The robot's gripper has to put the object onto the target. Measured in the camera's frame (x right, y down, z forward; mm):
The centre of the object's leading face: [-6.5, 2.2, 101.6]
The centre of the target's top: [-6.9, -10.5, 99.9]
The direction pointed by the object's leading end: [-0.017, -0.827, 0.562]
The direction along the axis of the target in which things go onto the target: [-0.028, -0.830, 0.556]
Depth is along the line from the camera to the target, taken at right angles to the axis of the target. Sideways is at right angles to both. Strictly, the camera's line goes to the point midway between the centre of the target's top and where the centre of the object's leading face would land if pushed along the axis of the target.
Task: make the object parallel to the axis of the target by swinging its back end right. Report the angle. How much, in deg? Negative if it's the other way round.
1
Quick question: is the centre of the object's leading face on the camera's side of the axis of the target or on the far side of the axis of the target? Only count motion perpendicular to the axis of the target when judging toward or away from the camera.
Far side
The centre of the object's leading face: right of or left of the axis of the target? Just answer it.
Right
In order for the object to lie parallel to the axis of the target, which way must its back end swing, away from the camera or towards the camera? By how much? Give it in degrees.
0 deg
